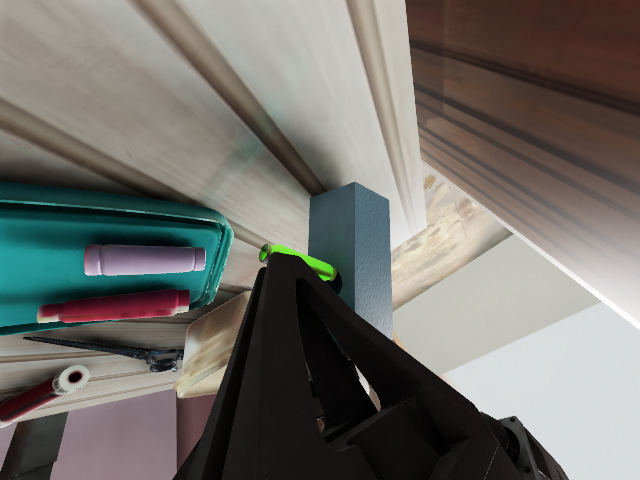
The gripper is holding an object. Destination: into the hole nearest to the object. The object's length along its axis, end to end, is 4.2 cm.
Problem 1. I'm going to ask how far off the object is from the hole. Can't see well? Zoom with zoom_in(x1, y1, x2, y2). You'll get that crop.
zoom_in(280, 210, 380, 310)
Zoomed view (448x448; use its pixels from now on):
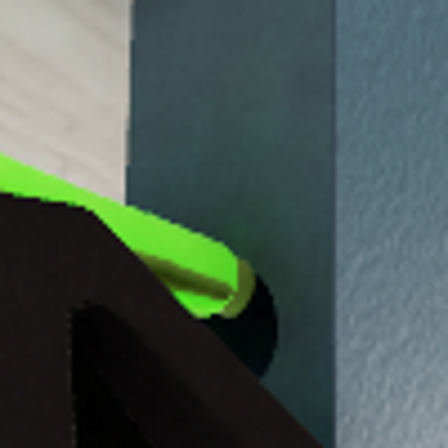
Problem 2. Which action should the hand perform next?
Tilt the object's rear end 12.1° down in the image, pivoting on its leading end. Move the object 4.8 mm down in the image. Then guide it straight in.
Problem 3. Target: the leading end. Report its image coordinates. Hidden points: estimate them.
(233, 287)
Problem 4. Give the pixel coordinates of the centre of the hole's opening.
(232, 327)
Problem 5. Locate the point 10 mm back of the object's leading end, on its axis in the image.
(174, 268)
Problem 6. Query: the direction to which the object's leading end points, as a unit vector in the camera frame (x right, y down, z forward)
[0.73, 0.33, 0.60]
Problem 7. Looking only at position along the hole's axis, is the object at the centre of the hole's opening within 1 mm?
yes
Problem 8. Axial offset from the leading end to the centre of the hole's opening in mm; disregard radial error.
0.9 mm
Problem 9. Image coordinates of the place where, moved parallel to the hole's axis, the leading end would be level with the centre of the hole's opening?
(238, 287)
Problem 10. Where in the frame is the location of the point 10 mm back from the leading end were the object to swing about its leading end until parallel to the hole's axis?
(175, 286)
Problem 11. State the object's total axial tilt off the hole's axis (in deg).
12.3°
